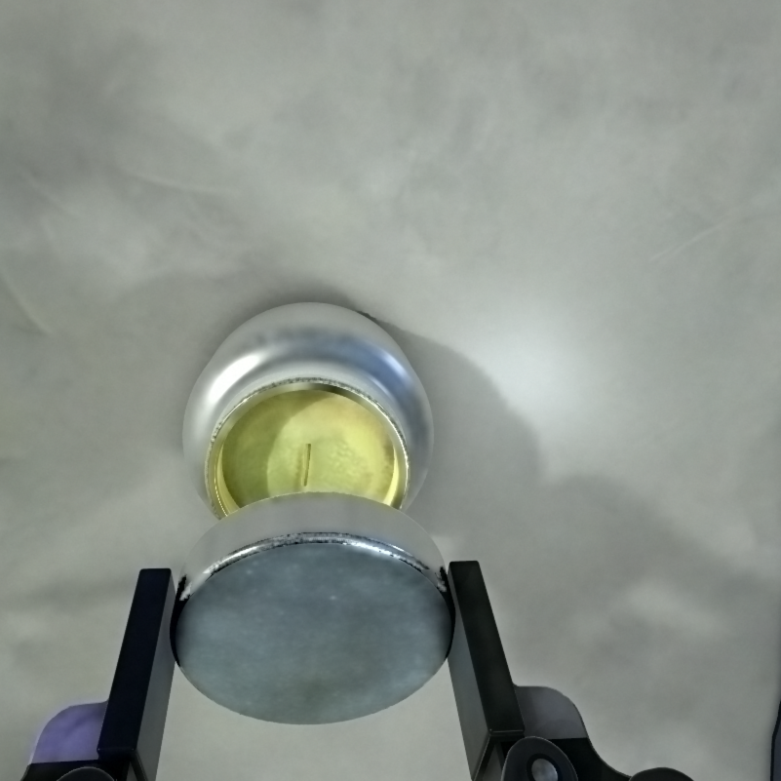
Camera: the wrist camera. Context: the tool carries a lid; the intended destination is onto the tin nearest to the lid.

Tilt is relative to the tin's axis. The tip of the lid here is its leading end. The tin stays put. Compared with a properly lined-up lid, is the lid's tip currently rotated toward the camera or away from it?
The tip is rotated 14° toward the camera.

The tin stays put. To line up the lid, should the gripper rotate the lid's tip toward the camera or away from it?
Rotate the tip 14° away from the camera.

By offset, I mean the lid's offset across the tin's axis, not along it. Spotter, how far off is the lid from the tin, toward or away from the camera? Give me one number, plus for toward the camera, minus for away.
-14 mm

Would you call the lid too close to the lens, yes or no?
No

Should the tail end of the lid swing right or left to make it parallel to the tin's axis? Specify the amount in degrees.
1° left

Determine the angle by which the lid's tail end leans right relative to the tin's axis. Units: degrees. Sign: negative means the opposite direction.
1

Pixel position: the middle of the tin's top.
[308, 476]

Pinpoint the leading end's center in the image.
[314, 592]

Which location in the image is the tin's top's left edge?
[202, 476]

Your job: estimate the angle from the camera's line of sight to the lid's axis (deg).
50

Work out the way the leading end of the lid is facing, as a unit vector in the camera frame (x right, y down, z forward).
[-0.06, -0.47, 0.88]

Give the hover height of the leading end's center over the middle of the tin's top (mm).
32

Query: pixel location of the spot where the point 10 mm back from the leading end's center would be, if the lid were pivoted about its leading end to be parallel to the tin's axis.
[314, 620]

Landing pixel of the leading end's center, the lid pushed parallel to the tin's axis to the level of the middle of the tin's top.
[314, 521]

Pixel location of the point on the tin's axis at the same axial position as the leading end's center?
[306, 539]
